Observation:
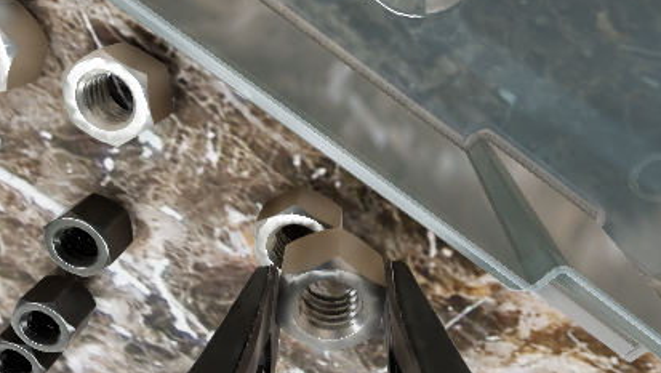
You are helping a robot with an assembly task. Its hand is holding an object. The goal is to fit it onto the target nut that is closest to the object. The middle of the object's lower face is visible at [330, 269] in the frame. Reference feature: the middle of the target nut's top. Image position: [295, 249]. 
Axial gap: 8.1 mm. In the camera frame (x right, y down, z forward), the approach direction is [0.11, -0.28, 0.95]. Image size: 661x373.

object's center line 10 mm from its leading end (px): [329, 301]
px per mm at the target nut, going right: 3.6
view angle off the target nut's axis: 40°
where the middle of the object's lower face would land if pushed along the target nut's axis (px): [334, 248]
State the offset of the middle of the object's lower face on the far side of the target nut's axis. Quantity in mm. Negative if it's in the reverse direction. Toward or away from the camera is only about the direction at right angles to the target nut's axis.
-3.6
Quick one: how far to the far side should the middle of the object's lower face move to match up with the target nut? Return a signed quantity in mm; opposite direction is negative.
3.6
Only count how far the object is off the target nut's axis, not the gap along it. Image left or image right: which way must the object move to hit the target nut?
Image left
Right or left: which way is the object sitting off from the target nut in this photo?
right
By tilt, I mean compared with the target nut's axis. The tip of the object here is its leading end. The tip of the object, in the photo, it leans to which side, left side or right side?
left
